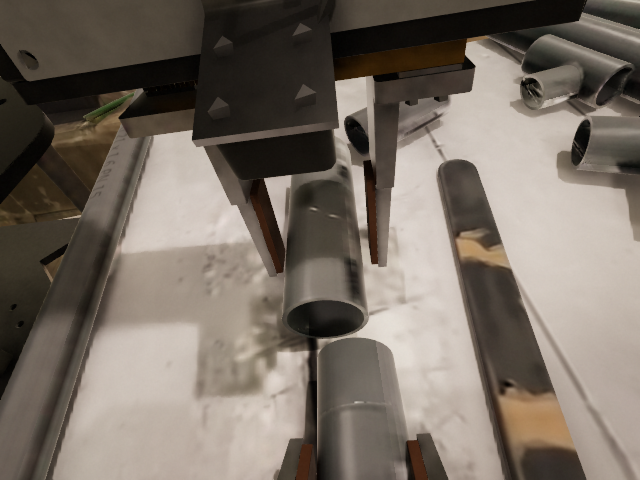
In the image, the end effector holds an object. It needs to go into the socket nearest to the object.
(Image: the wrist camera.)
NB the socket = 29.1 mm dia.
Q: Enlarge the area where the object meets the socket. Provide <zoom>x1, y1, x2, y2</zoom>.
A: <zoom>230, 180, 530, 480</zoom>
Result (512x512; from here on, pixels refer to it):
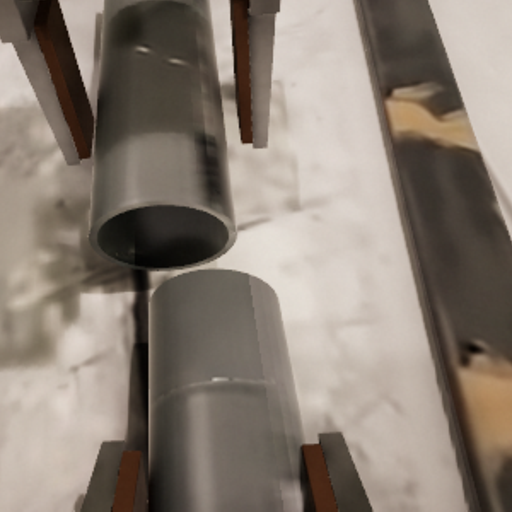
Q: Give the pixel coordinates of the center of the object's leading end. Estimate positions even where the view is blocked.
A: (213, 307)
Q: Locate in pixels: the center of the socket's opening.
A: (162, 237)
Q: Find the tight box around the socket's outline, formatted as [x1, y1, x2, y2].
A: [97, 203, 229, 265]
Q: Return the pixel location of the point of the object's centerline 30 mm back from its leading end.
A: (223, 467)
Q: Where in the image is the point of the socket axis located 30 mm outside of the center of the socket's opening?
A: (166, 381)
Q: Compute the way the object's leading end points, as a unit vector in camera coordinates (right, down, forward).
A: [0.03, -0.63, 0.78]
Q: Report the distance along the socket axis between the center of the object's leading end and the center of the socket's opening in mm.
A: 15.5 mm
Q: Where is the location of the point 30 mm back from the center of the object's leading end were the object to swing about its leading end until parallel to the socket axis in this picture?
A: (227, 477)
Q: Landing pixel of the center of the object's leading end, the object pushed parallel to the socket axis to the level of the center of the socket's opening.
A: (208, 238)
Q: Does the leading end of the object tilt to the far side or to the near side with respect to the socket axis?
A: Far side
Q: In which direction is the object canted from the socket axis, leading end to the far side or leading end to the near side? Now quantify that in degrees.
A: Far side, 11°
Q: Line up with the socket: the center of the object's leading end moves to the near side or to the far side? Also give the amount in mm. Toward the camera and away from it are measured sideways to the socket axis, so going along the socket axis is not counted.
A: Near side, 1.7 mm
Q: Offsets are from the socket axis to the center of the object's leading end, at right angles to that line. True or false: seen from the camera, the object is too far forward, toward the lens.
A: False
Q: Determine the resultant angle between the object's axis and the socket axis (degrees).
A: 11°
